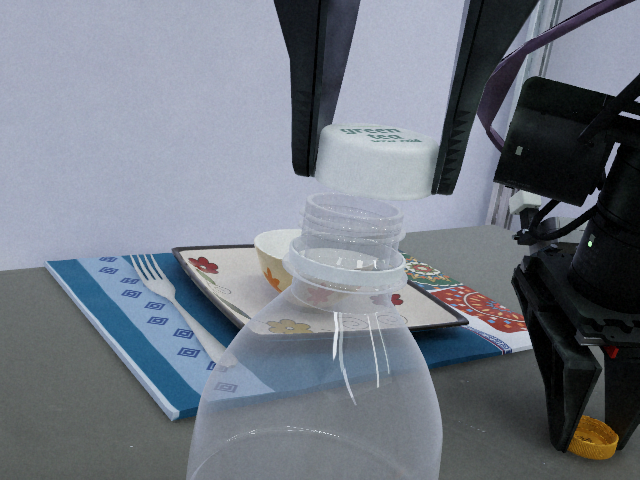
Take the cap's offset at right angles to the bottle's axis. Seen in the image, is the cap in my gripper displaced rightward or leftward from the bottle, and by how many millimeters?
Rightward, 3.6 mm
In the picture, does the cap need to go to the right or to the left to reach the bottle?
It needs to go to the left.
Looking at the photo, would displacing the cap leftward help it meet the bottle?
Yes
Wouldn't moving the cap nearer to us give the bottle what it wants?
Yes
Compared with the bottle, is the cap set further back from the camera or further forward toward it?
Further back
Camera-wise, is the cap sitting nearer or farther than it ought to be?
farther
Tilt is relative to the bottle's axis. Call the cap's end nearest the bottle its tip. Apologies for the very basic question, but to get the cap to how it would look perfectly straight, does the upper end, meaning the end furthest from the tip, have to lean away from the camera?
Yes
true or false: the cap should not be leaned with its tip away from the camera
true
